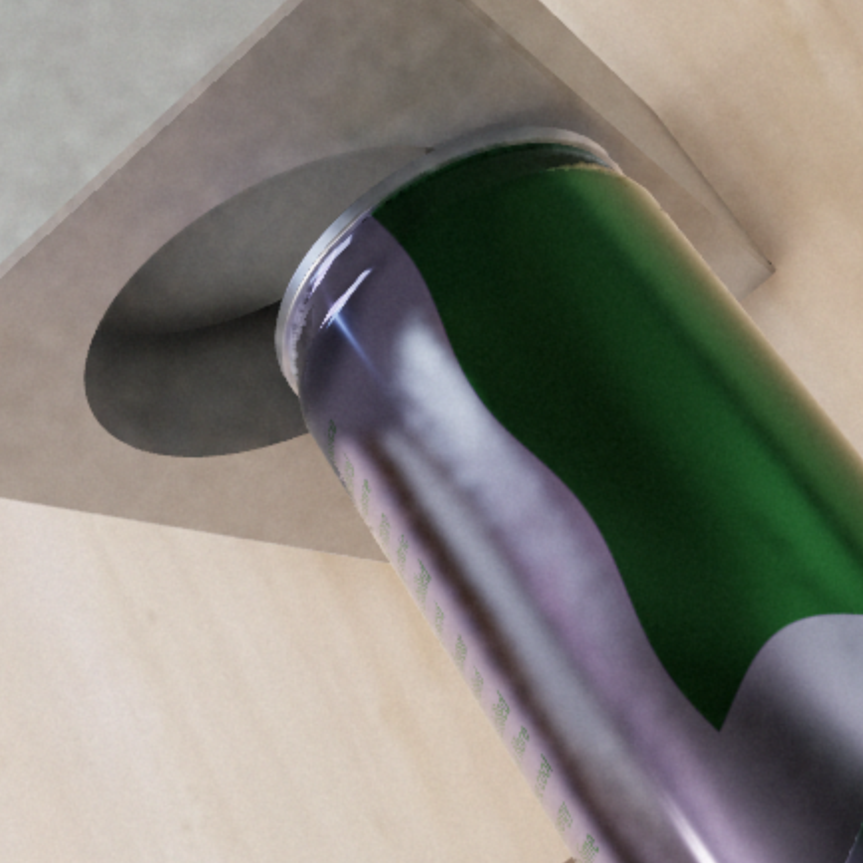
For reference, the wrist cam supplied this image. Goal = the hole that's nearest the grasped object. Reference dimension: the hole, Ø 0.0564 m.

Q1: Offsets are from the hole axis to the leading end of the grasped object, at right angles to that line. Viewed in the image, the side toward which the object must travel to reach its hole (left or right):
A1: Left
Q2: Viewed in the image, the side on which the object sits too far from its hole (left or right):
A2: Right
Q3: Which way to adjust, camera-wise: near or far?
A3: Near.
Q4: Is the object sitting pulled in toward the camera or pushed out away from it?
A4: Pushed out away from the camera, 7.0 mm.
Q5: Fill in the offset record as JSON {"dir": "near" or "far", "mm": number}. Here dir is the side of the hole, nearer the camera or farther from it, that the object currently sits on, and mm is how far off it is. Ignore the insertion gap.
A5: {"dir": "far", "mm": 7.0}
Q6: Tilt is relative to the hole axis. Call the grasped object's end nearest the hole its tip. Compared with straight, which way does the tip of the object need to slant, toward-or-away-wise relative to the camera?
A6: Toward the camera
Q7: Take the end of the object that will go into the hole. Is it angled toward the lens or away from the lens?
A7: Away from the lens
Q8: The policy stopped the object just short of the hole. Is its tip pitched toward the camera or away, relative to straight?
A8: Its tip is pitched away from the camera.
